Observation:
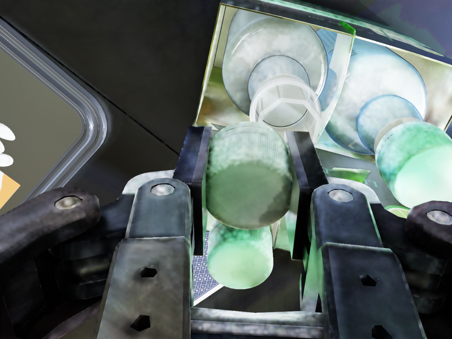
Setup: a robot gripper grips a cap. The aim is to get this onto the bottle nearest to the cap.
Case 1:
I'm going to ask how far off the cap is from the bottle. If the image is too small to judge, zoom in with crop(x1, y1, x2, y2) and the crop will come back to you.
crop(110, 50, 330, 270)
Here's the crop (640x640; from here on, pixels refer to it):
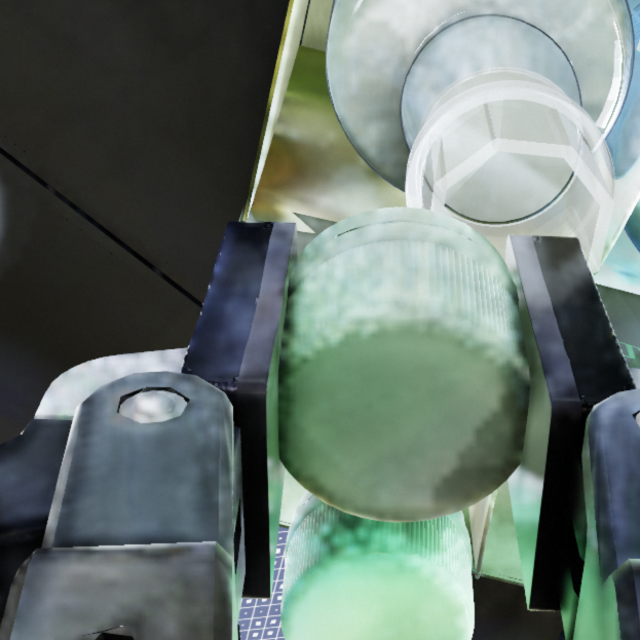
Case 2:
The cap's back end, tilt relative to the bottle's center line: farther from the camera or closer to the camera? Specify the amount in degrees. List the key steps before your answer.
Leading end at (398, 311)
20 mm back along its center line: (401, 426)
If it were straight, that would be at (400, 410)
The difference has a component of 16.9 px farther from the camera
At about 9.29 px/mm, that's 16.9 / 9.29 = 1.8 mm
Its back end leans asin(1.8 / 20) = 5° that way, so its leading end points closer to the camera
Final answer: farther, 5°
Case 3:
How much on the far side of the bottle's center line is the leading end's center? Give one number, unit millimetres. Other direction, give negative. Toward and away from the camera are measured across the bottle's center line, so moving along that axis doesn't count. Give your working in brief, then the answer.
Leading end at (398, 311), bottle at (518, 227)
Gap along the axis ≈ 6.9 mm
Pushed straight on, it lands at (398, 283)
Its miss has a component of 40.4 px farther from the camera
Scale that way ≈ 8.32 px/mm
Offset = 40.4 / 8.32 = 4.9 mm
Final answer: 4.9
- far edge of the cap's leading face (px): (413, 405)
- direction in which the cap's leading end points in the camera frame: [0.03, -0.56, 0.83]
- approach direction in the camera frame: [0.04, -0.48, 0.88]
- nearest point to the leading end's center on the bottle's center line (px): (524, 253)
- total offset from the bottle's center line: 14.5 mm
